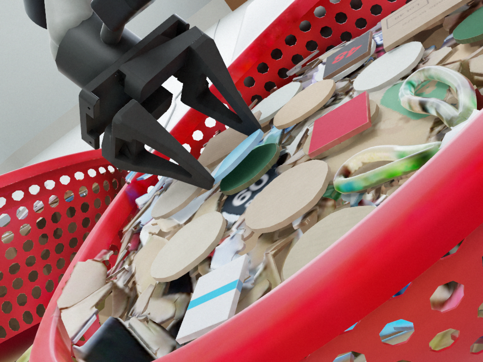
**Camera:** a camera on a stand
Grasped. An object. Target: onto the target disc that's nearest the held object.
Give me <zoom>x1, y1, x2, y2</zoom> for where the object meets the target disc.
<zoom>170, 110, 290, 230</zoom>
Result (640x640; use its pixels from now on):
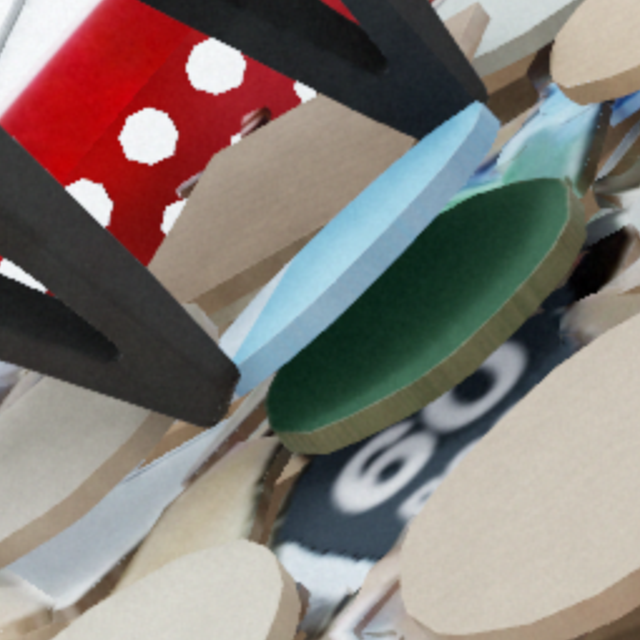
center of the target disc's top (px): (411, 304)
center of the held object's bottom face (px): (353, 265)
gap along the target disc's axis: 6.6 mm
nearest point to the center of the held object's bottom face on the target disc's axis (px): (381, 267)
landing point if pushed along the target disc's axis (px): (381, 301)

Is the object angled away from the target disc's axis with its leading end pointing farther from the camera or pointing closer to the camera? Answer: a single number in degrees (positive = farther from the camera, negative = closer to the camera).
-9.8

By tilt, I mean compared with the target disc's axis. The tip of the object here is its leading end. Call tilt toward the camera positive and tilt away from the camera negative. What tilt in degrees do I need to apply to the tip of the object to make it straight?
-9.8°

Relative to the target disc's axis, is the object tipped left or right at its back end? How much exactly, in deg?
left, 5.5°

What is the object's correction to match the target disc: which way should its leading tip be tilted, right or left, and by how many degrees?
Left, 5.5 degrees

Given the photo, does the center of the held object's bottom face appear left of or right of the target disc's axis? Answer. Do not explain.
left

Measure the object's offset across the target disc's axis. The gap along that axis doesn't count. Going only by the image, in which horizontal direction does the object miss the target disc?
Leftward

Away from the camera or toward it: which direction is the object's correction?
Toward the camera.

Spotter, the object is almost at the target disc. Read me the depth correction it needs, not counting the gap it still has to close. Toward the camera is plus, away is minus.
+9.1 mm
